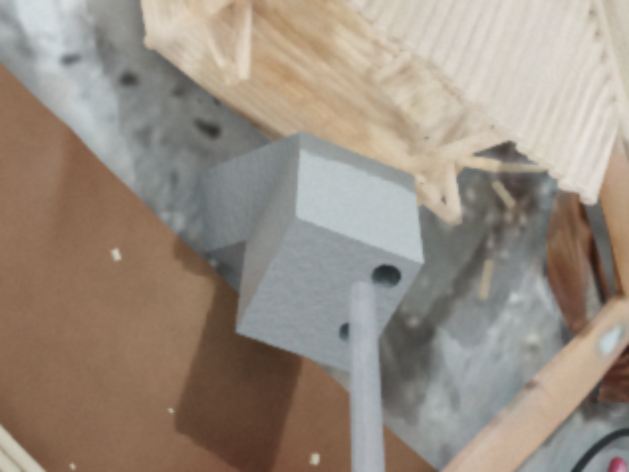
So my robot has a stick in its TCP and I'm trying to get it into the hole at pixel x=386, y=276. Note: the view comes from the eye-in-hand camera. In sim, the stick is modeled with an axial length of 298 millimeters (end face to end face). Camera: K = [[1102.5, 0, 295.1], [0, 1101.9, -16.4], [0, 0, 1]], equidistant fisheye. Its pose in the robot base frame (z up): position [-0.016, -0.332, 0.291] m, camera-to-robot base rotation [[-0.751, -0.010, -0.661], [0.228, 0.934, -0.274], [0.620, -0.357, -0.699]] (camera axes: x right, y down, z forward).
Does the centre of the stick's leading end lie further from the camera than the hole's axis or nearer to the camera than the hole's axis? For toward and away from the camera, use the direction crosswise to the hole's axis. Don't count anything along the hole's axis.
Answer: Further
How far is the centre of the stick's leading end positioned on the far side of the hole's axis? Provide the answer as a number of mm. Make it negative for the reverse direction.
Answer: +3
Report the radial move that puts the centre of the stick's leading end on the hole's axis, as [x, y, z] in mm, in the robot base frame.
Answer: [-3.7, -1.4, 6.2]
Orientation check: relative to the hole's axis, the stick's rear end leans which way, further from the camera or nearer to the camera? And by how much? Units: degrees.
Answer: 0°
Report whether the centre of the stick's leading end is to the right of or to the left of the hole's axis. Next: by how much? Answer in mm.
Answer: Left, 7 mm
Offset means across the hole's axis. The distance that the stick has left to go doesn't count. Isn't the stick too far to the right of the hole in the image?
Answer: No
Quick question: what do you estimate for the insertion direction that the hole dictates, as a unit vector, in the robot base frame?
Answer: [-0.64, -0.57, -0.51]
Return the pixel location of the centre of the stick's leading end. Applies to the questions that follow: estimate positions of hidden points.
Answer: [361, 291]
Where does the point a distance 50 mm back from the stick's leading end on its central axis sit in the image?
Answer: [366, 422]
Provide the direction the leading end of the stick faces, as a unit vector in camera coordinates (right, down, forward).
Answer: [0.03, -0.35, 0.94]
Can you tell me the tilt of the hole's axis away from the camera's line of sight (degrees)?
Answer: 36°
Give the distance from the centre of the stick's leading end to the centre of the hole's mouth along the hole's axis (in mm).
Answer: 2 mm
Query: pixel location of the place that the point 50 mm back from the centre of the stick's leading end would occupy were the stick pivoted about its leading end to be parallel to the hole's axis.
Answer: [365, 421]
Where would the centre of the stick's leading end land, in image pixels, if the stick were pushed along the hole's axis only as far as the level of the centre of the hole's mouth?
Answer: [361, 288]
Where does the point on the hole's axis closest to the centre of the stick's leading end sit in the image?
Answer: [386, 280]
